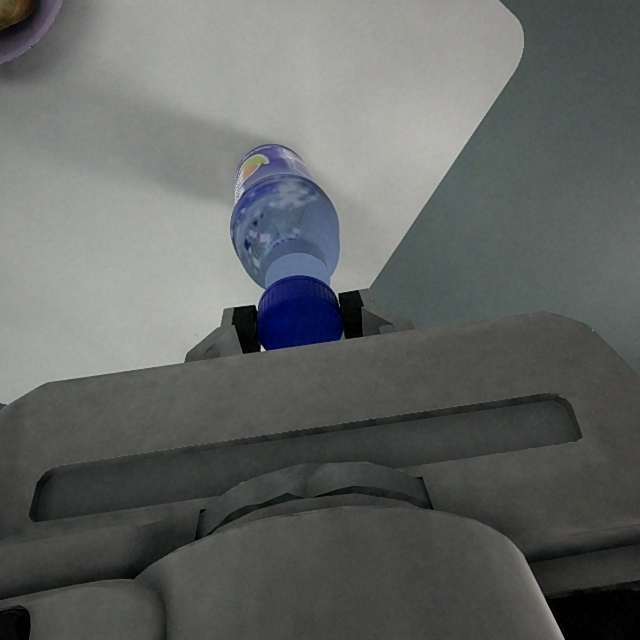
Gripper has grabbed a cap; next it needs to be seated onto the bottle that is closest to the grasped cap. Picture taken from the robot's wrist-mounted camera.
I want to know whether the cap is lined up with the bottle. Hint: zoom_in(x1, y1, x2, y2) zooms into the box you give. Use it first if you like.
zoom_in(220, 220, 390, 390)
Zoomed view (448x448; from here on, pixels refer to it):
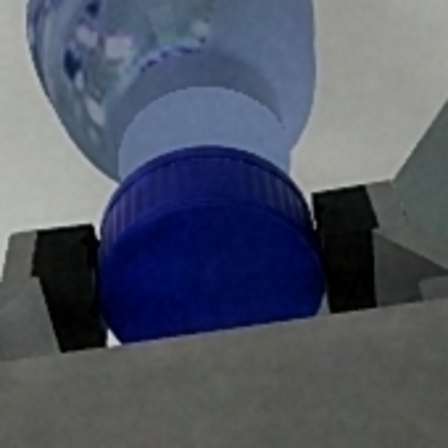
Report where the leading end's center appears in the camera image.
(207, 239)
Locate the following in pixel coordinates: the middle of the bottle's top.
(206, 164)
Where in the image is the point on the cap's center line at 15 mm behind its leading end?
(213, 286)
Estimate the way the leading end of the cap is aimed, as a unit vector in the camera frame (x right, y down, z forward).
[-0.11, -0.57, 0.81]
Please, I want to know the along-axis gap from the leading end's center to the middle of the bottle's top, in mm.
17.2 mm
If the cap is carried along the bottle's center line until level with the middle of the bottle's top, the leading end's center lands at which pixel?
(198, 193)
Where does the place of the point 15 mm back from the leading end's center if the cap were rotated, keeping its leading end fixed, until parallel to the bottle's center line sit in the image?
(217, 285)
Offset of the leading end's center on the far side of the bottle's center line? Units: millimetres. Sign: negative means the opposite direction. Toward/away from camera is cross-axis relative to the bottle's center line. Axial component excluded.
6.1
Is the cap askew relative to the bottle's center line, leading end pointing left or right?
Right
